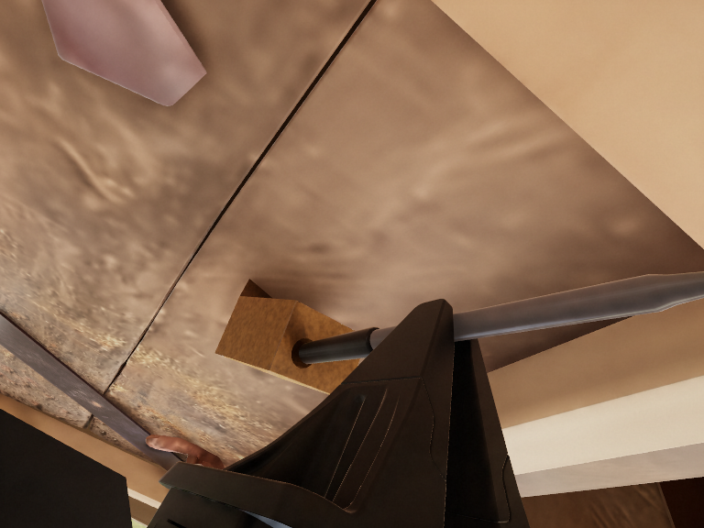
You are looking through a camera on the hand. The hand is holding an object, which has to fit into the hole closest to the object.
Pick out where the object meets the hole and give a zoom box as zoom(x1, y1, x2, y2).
zoom(270, 310, 370, 410)
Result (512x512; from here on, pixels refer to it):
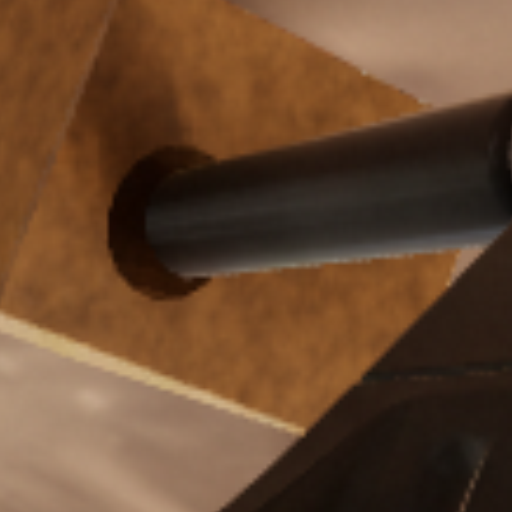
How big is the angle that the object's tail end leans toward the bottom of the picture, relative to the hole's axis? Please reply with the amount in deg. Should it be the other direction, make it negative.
-12
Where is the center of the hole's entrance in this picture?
[173, 222]
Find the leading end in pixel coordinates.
[180, 225]
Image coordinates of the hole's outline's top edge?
[192, 145]
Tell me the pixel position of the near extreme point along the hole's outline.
[109, 207]
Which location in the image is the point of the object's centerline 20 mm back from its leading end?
[334, 198]
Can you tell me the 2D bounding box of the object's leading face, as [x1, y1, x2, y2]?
[135, 171, 224, 279]
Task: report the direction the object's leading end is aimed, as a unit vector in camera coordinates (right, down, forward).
[-0.63, 0.24, 0.74]
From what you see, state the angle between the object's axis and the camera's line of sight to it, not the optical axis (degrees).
34
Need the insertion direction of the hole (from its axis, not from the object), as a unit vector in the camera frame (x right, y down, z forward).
[-0.63, 0.02, 0.77]
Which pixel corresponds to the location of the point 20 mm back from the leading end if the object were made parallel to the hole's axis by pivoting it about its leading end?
[335, 261]
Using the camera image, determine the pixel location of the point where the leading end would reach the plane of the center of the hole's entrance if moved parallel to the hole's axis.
[168, 222]
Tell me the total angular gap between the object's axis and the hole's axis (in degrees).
13
